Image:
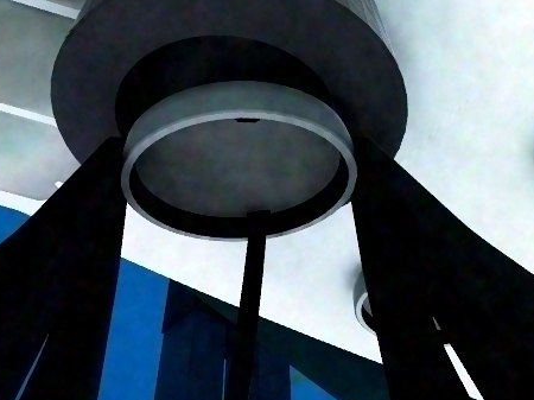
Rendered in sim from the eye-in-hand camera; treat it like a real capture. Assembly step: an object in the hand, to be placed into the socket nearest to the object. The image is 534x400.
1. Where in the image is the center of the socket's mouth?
(223, 124)

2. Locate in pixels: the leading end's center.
(236, 146)

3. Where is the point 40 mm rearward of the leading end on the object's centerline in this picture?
(249, 377)

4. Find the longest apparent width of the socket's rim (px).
223 px

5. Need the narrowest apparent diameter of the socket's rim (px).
159 px

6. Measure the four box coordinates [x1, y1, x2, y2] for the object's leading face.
[129, 75, 344, 202]

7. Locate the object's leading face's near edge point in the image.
(243, 74)

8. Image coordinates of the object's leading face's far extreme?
(230, 202)

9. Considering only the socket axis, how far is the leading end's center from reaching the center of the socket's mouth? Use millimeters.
6 mm

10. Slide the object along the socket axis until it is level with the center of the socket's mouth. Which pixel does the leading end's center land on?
(237, 125)

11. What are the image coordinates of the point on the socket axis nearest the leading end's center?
(221, 145)

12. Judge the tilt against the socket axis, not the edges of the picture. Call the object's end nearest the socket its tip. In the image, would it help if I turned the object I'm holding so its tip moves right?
Yes

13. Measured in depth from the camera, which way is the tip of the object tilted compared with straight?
Toward the camera

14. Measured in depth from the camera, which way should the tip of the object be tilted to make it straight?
Away from the camera
